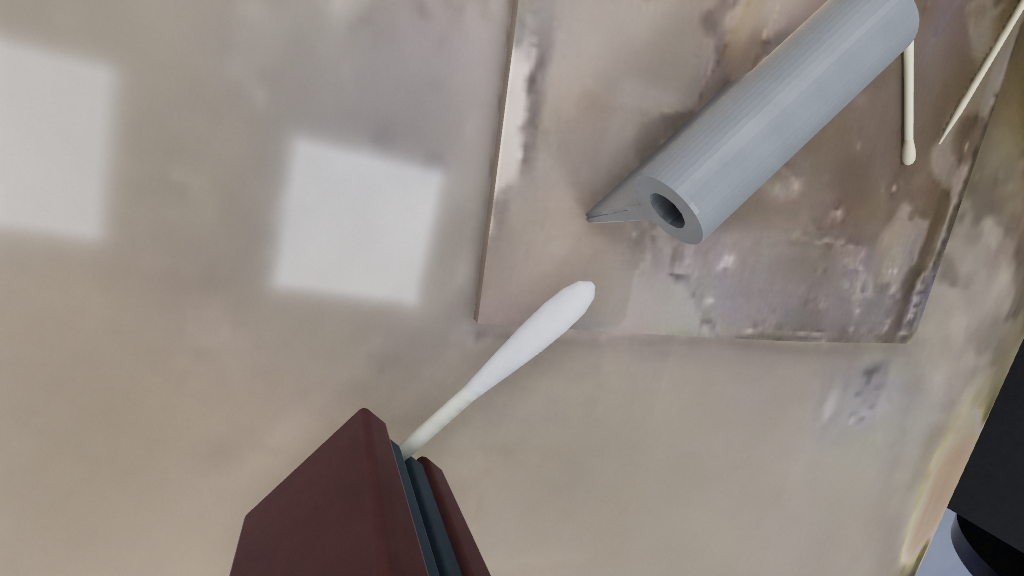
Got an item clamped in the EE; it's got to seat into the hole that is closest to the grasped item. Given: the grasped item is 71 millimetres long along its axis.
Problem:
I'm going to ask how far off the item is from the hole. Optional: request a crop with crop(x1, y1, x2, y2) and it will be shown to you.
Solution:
crop(440, 130, 760, 450)
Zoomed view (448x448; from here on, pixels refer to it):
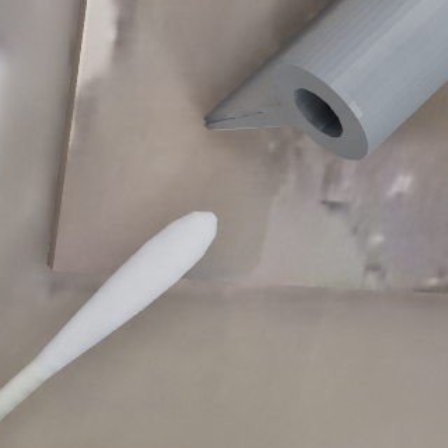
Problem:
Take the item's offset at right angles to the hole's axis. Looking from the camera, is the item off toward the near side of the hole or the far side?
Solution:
Far side
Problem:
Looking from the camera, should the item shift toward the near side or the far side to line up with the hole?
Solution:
Near side
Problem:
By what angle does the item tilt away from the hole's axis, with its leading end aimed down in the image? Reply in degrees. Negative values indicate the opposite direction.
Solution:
+1.4
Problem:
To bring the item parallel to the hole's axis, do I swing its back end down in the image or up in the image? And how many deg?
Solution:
Down, 1.4 degrees
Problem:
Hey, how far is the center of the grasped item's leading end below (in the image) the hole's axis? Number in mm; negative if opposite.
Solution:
0
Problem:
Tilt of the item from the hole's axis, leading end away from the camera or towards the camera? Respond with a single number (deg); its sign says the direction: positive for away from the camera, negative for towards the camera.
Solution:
-2.3
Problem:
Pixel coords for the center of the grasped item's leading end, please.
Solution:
(213, 215)
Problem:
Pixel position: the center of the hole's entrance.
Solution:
(317, 113)
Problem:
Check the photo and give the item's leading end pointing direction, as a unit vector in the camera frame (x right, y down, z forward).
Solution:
[0.75, -0.66, 0.04]
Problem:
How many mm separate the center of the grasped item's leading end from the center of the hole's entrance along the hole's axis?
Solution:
14 mm
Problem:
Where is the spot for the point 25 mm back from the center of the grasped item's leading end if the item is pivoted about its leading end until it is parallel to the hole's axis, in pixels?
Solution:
(25, 391)
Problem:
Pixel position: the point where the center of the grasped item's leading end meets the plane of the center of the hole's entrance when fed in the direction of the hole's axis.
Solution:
(314, 122)
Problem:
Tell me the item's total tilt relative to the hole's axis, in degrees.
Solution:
2.7 degrees
